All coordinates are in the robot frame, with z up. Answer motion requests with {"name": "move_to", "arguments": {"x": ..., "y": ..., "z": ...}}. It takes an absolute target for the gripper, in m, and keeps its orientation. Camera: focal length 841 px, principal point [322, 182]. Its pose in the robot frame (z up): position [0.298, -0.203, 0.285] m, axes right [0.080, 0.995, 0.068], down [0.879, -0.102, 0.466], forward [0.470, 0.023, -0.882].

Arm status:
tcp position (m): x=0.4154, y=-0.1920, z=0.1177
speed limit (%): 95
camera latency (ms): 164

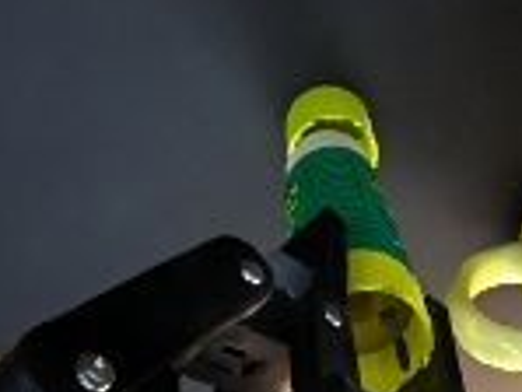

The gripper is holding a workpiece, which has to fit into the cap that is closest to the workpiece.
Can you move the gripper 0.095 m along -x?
{"name": "move_to", "arguments": {"x": 0.3204, "y": -0.1920, "z": 0.1177}}
